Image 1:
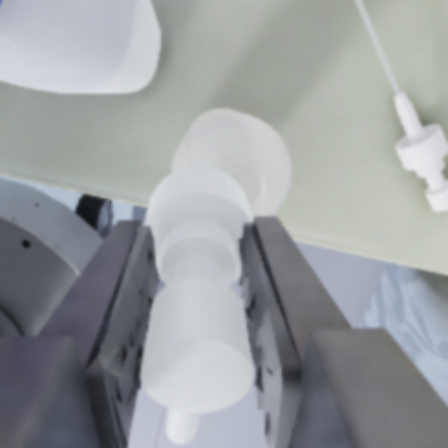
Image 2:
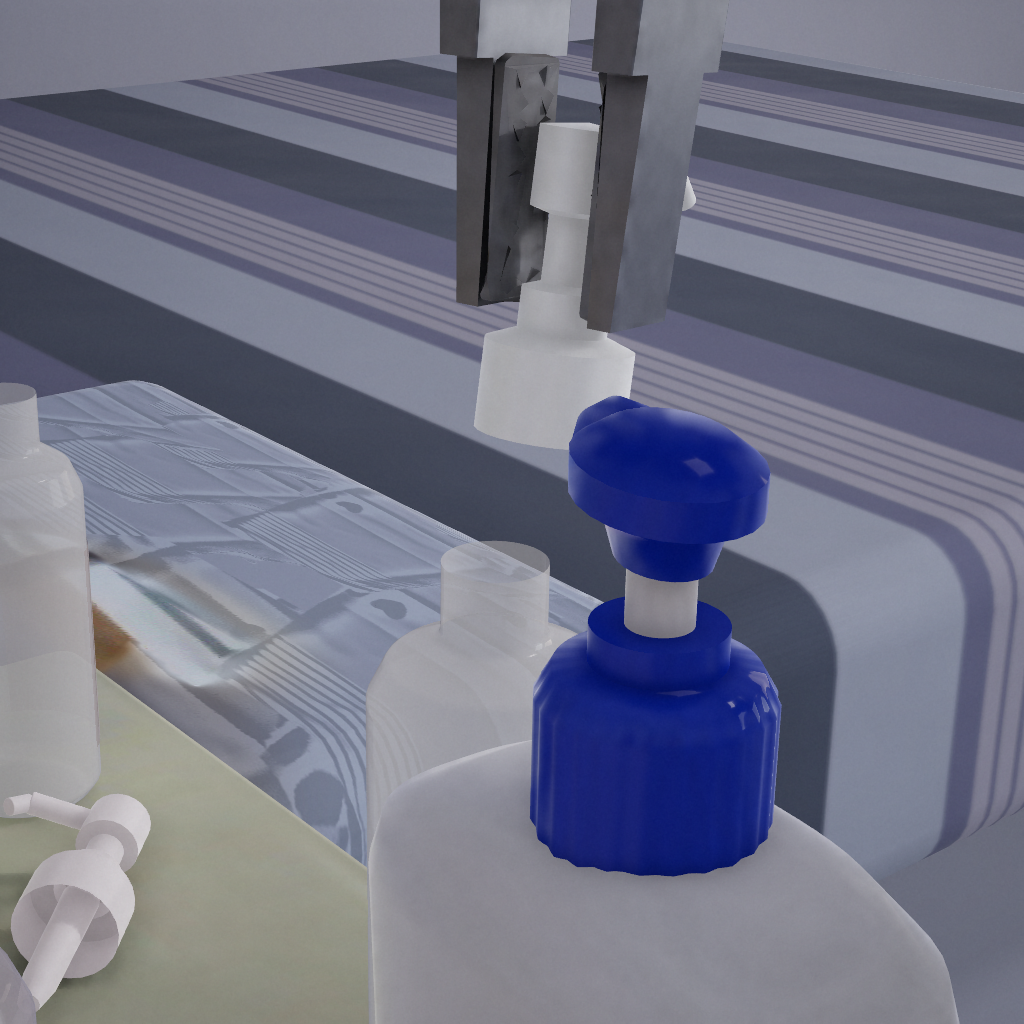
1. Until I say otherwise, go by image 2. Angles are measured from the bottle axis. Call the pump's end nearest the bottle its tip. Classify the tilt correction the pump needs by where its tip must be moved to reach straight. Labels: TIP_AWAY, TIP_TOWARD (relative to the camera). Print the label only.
TIP_AWAY

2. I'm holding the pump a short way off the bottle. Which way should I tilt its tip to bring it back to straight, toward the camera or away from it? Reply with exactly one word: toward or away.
away

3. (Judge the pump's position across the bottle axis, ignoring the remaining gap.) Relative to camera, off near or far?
Near

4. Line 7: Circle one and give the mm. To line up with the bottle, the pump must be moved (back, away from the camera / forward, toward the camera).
Back, away from the camera, 7.6 mm

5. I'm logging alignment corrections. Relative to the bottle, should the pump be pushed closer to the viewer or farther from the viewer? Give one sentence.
It should be pushed farther from the viewer.

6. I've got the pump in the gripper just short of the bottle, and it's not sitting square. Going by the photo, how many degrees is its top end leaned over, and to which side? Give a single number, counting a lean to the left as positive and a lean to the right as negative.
-8°

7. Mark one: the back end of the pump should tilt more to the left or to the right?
left

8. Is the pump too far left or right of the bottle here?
right

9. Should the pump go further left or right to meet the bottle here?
left
